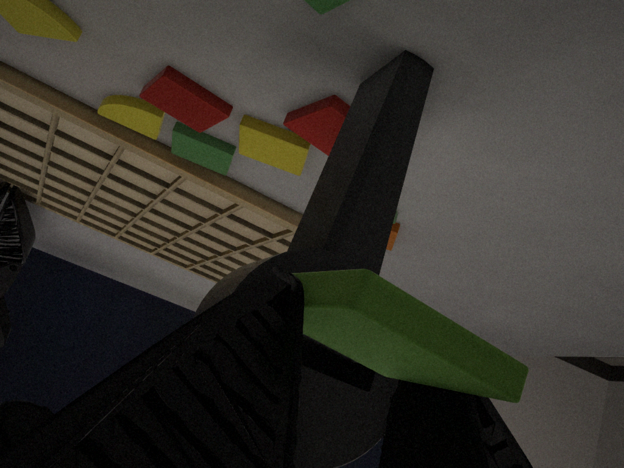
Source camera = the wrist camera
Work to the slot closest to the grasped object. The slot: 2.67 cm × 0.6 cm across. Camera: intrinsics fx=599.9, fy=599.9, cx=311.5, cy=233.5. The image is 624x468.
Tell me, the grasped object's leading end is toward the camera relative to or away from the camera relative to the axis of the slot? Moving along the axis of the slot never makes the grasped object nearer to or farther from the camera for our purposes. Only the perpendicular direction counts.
toward
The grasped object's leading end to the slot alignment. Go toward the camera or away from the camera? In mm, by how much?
away, 17 mm
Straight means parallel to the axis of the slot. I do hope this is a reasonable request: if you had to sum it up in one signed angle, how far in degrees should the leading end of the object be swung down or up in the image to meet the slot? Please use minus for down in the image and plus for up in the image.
-3°
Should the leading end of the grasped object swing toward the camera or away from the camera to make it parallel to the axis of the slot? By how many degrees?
away, 5°
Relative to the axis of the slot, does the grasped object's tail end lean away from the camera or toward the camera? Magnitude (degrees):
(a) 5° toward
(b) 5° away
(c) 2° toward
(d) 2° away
b
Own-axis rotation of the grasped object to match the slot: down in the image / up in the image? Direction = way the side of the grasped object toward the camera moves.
down
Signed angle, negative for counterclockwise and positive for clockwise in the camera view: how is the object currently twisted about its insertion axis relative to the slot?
3°
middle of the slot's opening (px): (320, 356)
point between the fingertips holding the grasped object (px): (355, 326)
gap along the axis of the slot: 36 mm
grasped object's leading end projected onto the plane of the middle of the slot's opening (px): (243, 329)
